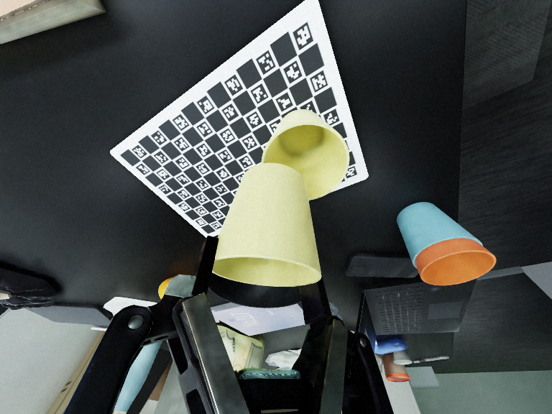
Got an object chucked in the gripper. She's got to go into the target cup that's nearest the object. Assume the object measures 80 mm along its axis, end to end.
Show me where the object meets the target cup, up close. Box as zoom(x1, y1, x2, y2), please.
zoom(170, 50, 420, 300)
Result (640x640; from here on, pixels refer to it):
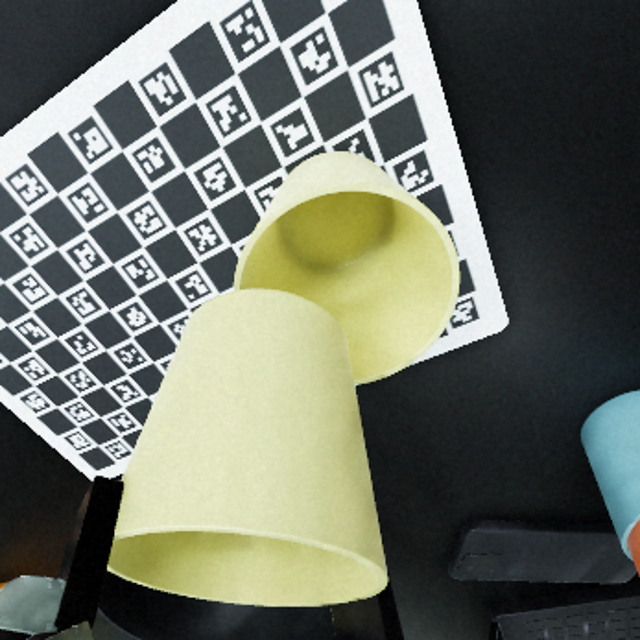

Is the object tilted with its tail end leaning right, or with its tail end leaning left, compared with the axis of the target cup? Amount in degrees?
Left, 3°

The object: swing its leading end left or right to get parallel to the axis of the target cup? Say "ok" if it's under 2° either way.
Left

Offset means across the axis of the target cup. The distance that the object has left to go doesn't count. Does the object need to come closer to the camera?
Yes.

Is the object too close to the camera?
No.

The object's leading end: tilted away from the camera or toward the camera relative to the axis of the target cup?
Toward
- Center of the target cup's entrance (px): (344, 299)
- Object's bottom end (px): (266, 345)
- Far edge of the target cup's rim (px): (339, 382)
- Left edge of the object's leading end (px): (187, 343)
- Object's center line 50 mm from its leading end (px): (251, 473)
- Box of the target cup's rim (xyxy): [240, 191, 452, 382]
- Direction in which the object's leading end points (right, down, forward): [0.08, -0.84, 0.54]
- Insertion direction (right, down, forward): [0.05, -0.65, 0.76]
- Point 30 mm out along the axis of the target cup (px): (350, 347)
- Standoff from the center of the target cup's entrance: 9 mm
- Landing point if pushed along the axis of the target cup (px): (267, 331)
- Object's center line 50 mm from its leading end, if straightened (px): (255, 444)
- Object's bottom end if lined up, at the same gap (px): (345, 312)
